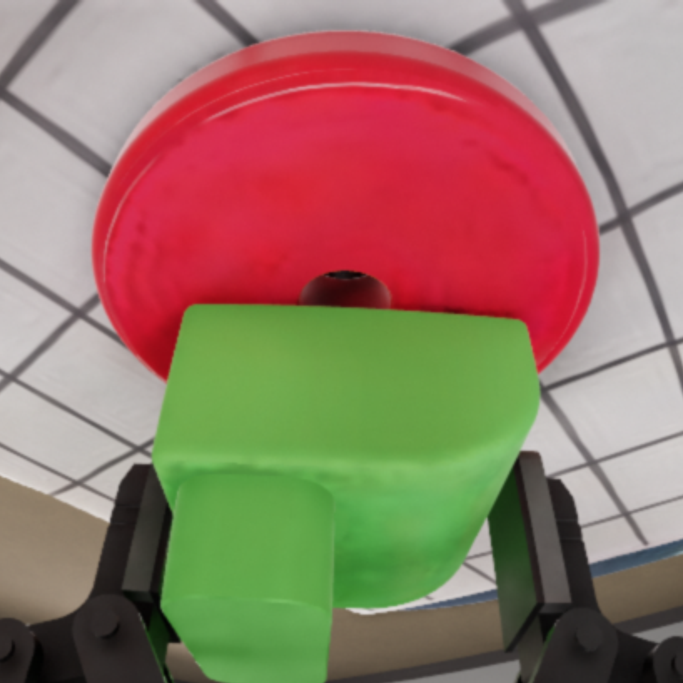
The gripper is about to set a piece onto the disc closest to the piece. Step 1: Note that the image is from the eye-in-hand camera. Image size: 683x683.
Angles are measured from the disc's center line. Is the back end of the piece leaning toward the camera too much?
Yes

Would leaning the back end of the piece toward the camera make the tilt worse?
Yes

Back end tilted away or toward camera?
toward

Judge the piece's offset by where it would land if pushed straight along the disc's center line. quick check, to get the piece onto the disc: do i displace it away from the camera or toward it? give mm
toward the camera, 30.2 mm

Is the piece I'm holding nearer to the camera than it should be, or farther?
It's farther than it should be.

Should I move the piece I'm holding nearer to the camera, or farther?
I should move it nearer.

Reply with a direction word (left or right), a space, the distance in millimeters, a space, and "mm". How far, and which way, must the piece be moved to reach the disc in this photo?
left 0.9 mm

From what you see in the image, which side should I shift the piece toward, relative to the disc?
The left

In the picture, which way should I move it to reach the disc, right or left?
left
